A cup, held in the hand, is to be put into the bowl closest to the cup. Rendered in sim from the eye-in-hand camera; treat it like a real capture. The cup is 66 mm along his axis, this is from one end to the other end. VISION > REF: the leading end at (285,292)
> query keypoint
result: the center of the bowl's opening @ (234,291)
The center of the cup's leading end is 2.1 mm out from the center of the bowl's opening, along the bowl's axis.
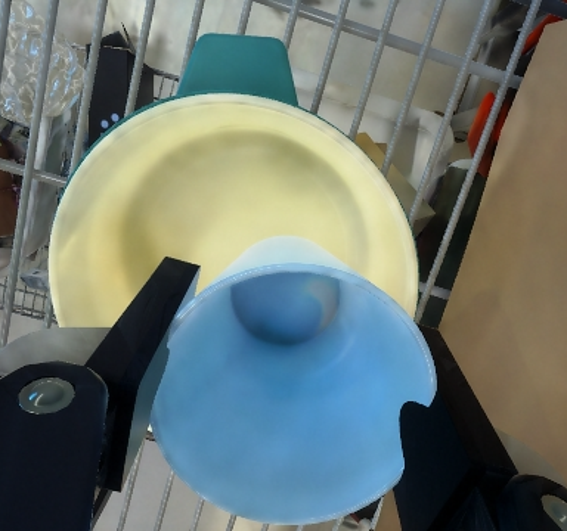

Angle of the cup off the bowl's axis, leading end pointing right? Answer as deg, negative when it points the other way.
0

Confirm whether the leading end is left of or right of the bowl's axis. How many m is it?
right, 0.0169 m

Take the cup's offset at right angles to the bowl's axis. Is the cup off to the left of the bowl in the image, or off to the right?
It's off to the right.

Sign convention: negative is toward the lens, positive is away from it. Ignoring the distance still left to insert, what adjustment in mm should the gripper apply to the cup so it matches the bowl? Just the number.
3.4
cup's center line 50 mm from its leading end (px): (289,361)
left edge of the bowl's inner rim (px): (53,261)
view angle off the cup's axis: 17 deg
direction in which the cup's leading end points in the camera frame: [-0.01, -0.22, 0.97]
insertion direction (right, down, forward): [-0.01, -0.22, 0.98]
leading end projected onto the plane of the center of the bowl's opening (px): (285,290)
